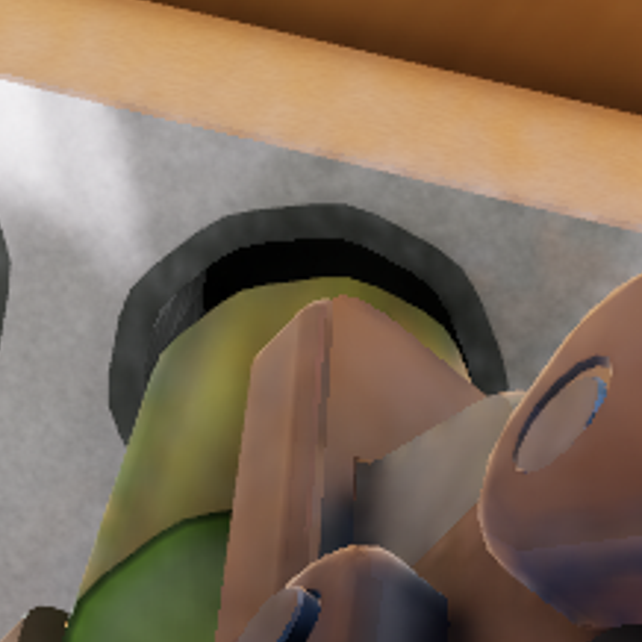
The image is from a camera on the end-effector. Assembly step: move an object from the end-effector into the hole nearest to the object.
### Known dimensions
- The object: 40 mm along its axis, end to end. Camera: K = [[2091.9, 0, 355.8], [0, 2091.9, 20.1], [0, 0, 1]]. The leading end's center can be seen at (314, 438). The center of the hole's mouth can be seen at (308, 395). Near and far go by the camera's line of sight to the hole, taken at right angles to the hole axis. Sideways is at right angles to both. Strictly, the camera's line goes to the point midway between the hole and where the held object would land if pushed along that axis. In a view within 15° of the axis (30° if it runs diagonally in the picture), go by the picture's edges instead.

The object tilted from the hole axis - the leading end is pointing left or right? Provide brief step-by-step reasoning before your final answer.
Leading end at (314, 438)
10 mm back along its center line: (306, 493)
If it were straight, that would be at (291, 491)
The difference has a component of 14.4 px right
At about 13.43 px/mm, that's 14.4 / 13.43 = 1.1 mm
Its rear end leans asin(1.1 / 10) = 6° that way, so its leading end points left
=> left
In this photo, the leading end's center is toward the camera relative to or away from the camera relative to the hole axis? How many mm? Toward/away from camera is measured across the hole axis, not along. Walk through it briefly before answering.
Leading end at (314, 438), hole at (308, 395)
Gap along the axis ≈ 8.8 mm
Pushed straight in, it lands at (331, 396)
Its miss has a component of 8.3 px toward the camera
Scale that way ≈ 11.13 px/mm
Offset = 8.3 / 11.13 = 0.7 mm
=> 0.7 mm toward
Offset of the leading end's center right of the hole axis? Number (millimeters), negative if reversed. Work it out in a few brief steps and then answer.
Leading end at (314, 438), hole at (308, 395)
Gap along the axis ≈ 8.8 mm
Pushed straight in, it lands at (331, 396)
Its miss has a component of 21.5 px right
Scale that way ≈ 12.01 px/mm
Offset = 21.5 / 12.01 = 1.8 mm
=> 1.8
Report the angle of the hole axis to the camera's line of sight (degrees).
24
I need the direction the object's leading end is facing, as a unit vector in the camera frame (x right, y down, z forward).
[0.03, -0.22, 0.98]
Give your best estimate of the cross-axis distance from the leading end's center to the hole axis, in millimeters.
1.9
